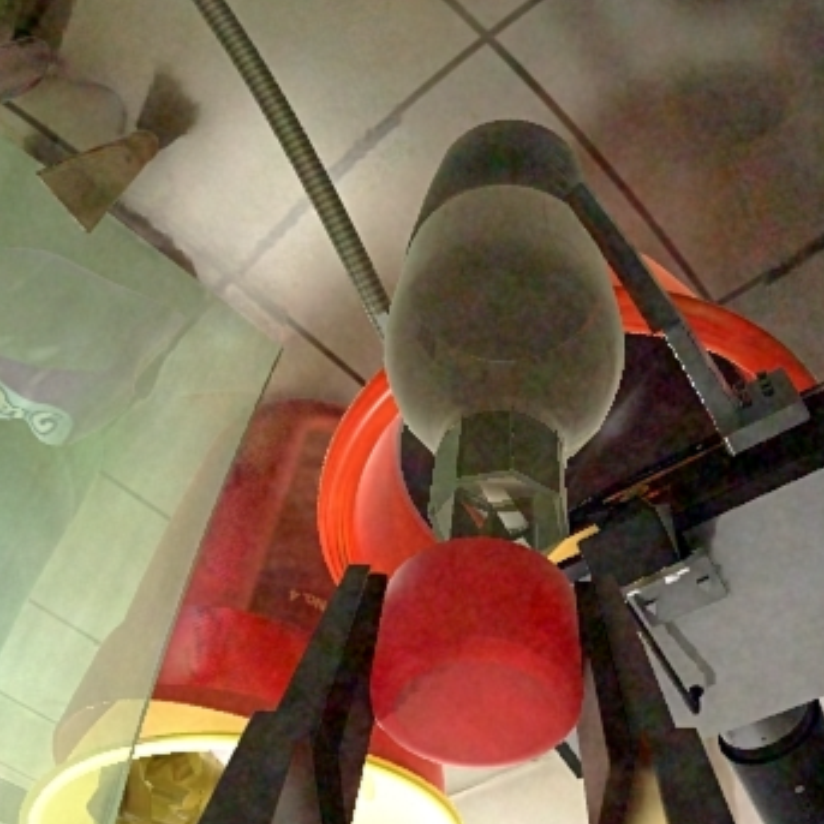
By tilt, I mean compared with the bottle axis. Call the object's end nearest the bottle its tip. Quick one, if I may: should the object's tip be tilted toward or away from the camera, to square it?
Toward

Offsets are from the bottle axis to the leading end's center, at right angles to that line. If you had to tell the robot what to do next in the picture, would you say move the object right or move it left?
I'd say move it right.

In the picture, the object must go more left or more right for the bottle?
More right
